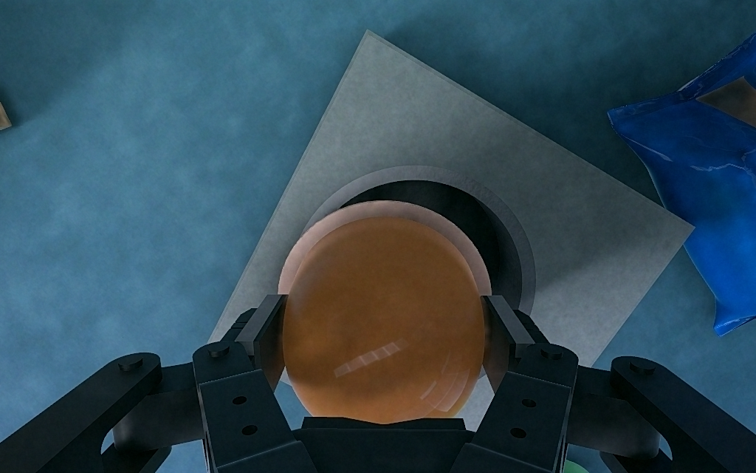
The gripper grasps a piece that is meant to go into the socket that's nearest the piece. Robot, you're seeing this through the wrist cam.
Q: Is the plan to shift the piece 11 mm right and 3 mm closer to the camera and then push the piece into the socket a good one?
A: No. Tilt the piece's tail end 4.2° closer to the camera, pivoting on its leading end. Then make that move, and slide it straight in.
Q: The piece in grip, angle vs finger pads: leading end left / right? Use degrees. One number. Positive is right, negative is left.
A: +0.5
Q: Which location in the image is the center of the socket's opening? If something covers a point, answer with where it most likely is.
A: (412, 289)
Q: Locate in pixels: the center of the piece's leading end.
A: (384, 303)
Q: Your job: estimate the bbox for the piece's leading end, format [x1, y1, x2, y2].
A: [278, 200, 490, 392]
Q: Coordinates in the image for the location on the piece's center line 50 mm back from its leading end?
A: (381, 386)
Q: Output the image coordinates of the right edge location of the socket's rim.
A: (522, 277)
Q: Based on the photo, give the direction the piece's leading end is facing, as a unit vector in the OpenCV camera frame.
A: [0.03, -0.31, 0.95]
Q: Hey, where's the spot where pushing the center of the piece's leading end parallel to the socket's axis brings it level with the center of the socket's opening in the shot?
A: (384, 299)
